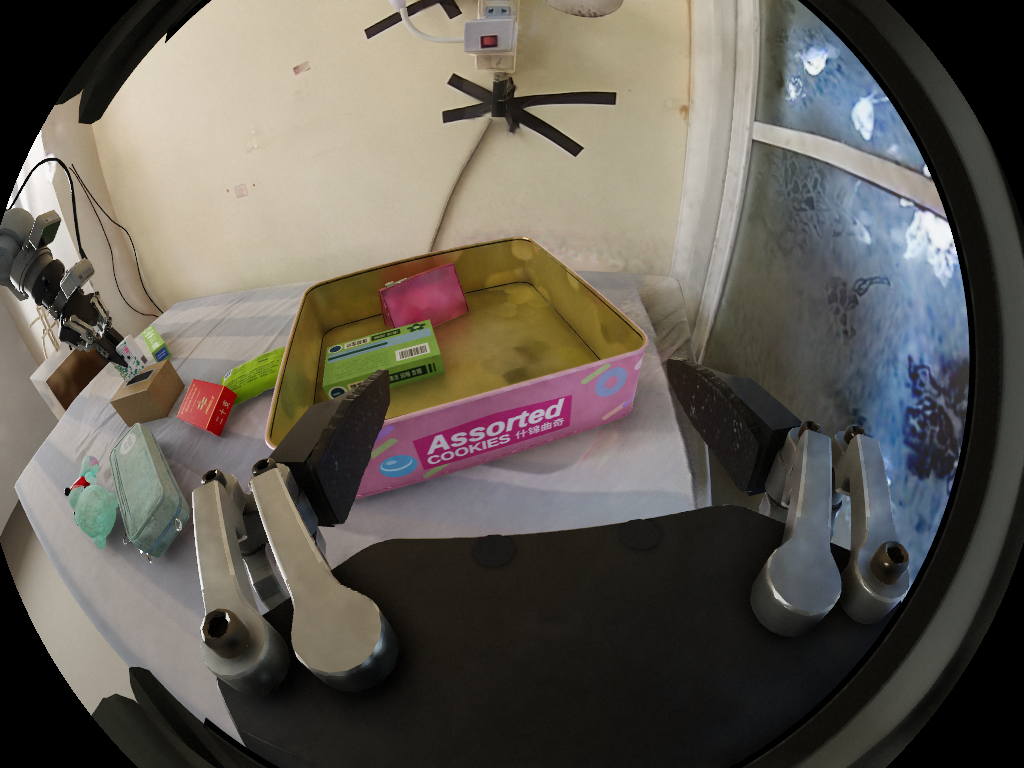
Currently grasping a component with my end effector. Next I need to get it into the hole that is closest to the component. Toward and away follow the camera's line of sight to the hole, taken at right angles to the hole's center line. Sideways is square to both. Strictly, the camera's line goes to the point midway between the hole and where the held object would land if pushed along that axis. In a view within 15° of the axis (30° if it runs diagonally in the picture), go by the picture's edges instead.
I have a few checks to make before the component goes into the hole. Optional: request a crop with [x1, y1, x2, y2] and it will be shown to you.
[90, 320, 190, 420]
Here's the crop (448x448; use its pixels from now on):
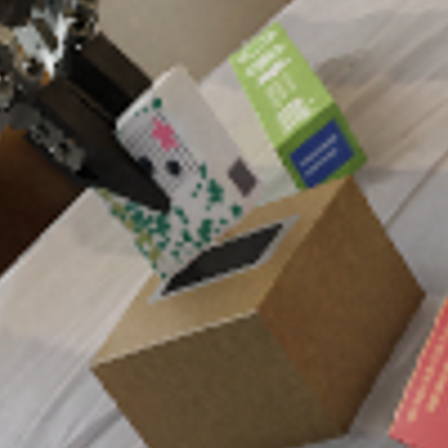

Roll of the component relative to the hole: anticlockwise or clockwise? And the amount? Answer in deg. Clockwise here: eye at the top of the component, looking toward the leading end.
5° anticlockwise

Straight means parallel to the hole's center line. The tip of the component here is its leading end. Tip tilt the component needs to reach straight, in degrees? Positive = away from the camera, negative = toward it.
+9°

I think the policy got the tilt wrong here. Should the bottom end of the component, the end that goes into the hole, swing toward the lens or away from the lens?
away

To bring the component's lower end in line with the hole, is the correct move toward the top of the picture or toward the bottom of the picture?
down

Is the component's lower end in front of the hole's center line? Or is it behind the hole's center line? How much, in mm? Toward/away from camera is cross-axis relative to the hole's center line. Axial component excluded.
Can't tell exactly from this view: somewhere between 19.0 mm in front and 2.0 mm behind. I'd look again from closer, or from another side.
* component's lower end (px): [215, 236]
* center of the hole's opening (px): [220, 259]
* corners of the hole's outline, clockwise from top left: [187, 256], [286, 221], [256, 263], [158, 296]
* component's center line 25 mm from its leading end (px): [170, 176]
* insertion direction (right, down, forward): [0.06, 0.75, 0.66]
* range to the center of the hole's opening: 61.4 cm
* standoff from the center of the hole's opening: 8.1 mm
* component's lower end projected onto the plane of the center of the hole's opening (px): [228, 256]
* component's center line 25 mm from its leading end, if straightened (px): [176, 173]
